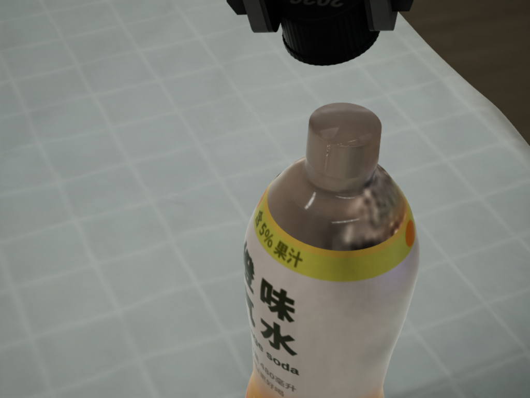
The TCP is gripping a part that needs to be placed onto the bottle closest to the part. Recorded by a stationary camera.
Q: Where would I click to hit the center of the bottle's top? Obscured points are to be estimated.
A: x=345, y=124
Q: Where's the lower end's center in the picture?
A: x=331, y=32
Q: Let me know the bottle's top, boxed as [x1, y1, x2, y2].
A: [308, 102, 381, 147]
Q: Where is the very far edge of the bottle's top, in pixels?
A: x=347, y=102
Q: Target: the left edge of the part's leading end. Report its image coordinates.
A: x=283, y=36
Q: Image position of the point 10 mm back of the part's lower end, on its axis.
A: x=326, y=7
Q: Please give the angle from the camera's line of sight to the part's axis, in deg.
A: 50°
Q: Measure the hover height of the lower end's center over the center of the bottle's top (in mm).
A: 38.8 mm
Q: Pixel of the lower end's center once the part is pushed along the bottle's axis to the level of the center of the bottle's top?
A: x=322, y=131
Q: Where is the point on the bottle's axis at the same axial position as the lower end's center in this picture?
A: x=356, y=26
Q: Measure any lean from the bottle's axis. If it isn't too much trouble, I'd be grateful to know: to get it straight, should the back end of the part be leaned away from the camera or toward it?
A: Away
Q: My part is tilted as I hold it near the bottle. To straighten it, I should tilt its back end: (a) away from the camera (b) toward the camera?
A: a
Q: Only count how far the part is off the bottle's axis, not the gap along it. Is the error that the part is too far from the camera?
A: No
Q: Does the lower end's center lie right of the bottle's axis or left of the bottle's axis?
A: left
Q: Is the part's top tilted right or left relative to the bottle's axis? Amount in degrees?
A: left, 14°
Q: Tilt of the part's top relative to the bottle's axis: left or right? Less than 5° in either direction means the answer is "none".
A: left
